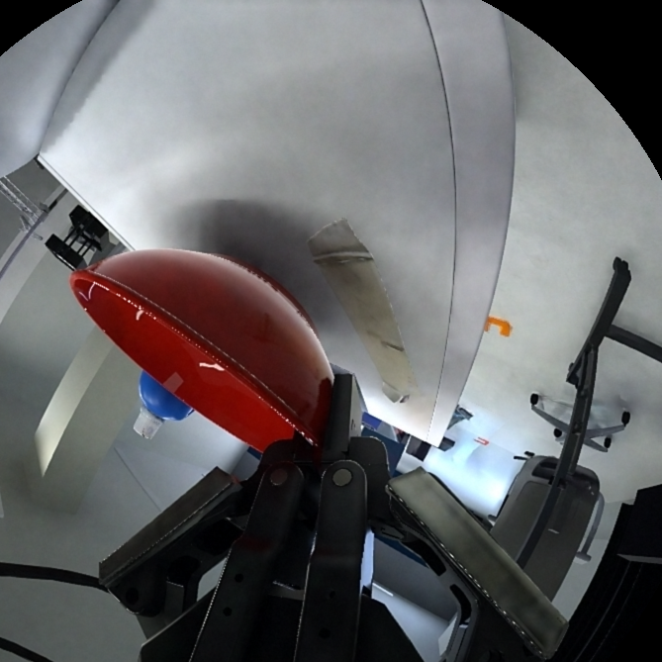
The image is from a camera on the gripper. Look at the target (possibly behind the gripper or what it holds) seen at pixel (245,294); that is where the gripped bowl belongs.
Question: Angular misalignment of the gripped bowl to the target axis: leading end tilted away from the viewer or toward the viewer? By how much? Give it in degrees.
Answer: 9° away

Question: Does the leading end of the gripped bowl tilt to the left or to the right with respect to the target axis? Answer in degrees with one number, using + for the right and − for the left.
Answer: 3

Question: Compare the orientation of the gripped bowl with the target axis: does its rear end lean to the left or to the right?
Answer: left

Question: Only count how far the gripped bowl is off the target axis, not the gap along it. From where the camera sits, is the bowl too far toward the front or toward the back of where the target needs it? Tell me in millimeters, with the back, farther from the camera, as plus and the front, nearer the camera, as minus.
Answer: -13.3 mm

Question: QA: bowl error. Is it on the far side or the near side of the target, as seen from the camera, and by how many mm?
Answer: Near side, 13.3 mm

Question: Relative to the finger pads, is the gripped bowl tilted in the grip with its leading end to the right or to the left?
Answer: right

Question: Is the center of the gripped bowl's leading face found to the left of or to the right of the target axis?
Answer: right

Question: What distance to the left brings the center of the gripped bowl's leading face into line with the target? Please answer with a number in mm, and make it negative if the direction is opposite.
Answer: 9.8
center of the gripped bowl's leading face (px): (249, 316)
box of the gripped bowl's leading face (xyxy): [187, 253, 321, 367]
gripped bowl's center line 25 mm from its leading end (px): (222, 351)
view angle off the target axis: 71°
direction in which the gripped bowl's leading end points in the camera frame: [0.52, -0.79, 0.32]
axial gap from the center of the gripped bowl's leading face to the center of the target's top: 13.6 mm
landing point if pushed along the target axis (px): (263, 298)
